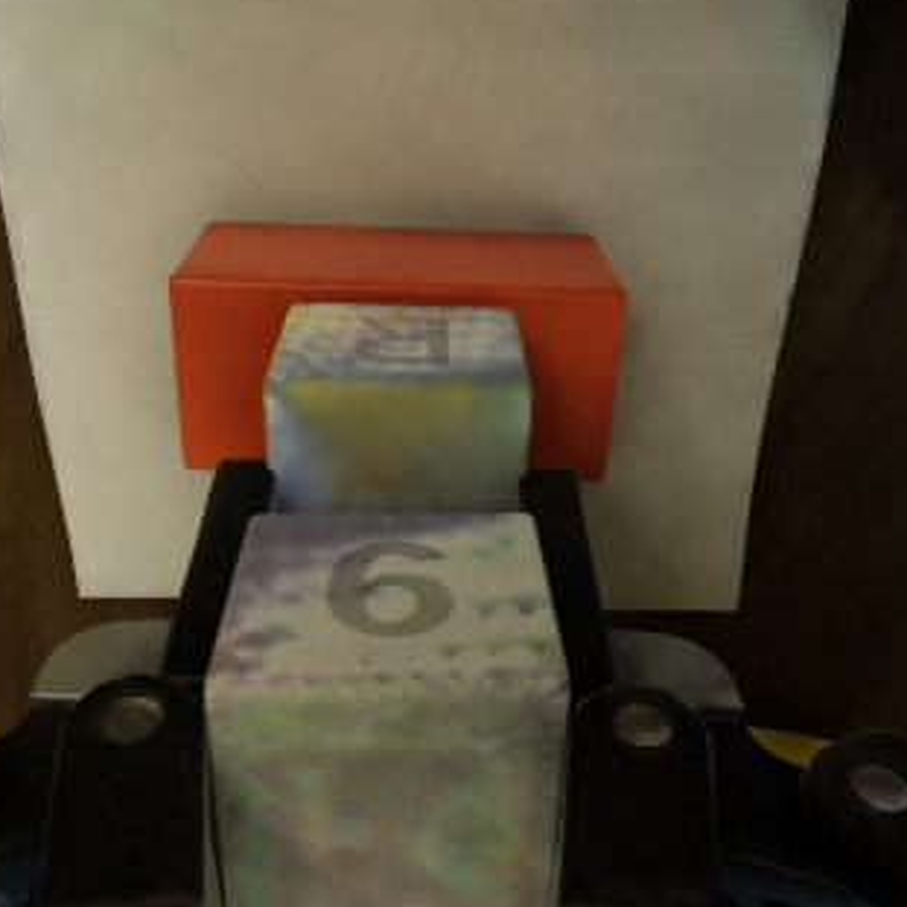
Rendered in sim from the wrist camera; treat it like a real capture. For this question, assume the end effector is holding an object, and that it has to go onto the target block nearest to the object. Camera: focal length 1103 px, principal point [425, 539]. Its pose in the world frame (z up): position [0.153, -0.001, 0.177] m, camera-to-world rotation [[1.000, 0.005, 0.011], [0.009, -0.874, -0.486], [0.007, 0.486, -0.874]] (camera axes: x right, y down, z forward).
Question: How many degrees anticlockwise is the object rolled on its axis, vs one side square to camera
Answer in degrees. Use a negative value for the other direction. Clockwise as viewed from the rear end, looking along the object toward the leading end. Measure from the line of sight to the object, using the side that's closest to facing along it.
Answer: 1.0
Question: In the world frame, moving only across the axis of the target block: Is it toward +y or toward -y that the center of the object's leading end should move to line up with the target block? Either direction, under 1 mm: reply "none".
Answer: +y
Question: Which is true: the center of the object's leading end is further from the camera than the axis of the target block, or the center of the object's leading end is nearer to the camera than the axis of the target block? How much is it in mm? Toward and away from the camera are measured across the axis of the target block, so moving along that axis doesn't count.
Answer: 9 mm further
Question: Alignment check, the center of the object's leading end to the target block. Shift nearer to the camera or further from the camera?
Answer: nearer
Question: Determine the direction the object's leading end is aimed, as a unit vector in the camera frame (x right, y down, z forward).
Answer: [-0.01, -0.48, 0.88]
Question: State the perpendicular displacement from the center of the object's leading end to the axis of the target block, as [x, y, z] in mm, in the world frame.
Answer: [0.3, 9.4, 0.0]
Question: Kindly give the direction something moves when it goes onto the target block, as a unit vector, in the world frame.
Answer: [0.00, 0.00, -1.00]
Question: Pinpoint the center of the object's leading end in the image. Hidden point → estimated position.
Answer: [392, 629]
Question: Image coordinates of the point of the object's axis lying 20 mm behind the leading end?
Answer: [389, 747]
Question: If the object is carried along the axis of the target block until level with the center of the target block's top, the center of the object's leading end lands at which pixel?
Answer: [394, 575]
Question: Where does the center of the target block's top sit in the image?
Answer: [396, 505]
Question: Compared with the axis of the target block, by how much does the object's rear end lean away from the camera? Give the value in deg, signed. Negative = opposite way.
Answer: -0.4
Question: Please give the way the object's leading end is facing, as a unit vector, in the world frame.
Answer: [-0.01, -0.01, -1.00]
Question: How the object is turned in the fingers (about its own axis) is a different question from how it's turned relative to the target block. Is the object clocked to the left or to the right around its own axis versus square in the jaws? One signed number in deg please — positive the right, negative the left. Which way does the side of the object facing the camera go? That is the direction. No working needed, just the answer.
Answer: -0.7
